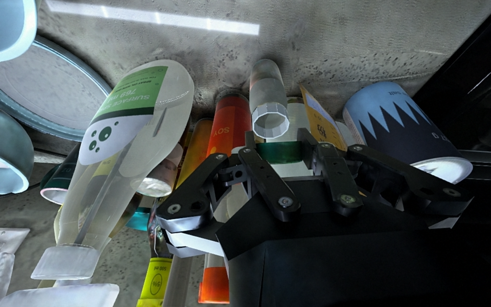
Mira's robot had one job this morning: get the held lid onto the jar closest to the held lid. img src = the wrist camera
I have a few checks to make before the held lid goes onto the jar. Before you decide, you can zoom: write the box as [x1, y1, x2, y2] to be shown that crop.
[220, 80, 320, 180]
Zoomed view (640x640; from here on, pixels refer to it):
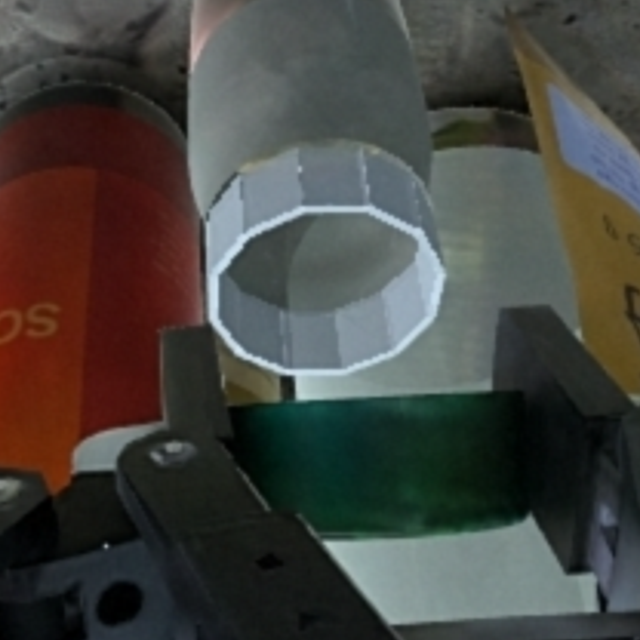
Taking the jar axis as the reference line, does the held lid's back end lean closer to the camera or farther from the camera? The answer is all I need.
farther
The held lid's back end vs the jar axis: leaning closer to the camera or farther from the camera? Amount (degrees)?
39.9 deg farther
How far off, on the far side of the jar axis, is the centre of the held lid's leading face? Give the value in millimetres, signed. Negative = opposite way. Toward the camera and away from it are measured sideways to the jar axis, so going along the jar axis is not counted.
-7.4
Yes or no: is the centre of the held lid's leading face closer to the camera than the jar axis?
yes
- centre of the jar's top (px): (324, 296)
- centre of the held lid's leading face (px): (363, 393)
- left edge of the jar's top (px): (208, 313)
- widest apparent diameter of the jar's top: 238 px
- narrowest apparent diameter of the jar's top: 170 px
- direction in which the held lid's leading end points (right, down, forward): [-0.07, -1.00, -0.03]
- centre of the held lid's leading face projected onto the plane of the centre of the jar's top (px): (345, 257)
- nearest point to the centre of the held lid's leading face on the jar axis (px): (340, 431)
